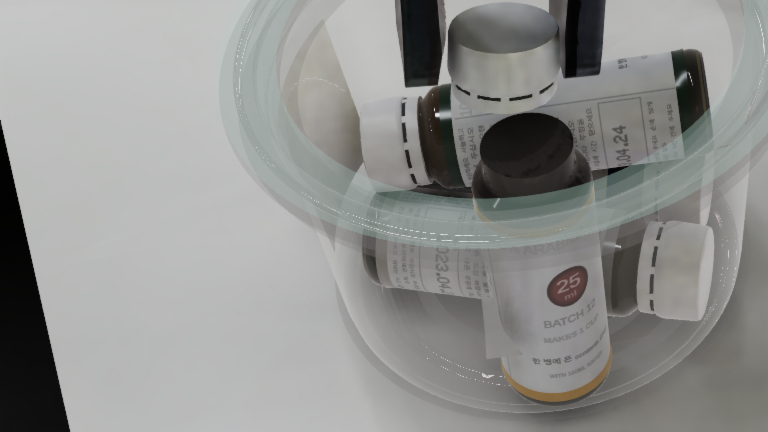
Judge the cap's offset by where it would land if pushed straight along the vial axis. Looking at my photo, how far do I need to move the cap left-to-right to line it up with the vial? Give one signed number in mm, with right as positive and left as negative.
+3 mm
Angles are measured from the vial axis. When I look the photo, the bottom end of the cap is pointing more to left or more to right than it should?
left
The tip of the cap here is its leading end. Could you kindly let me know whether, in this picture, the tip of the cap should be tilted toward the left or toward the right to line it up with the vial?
The tip should be tilted toward the right.
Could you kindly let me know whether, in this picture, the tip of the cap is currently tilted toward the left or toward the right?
The tip is tilted toward the left.
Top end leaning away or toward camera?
away
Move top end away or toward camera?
toward
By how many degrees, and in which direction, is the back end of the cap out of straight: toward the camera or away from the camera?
11°, away from the camera
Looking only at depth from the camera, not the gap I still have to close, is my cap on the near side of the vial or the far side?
It's on the far side.
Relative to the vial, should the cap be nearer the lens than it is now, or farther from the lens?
Nearer
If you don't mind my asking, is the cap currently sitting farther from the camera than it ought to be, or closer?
farther
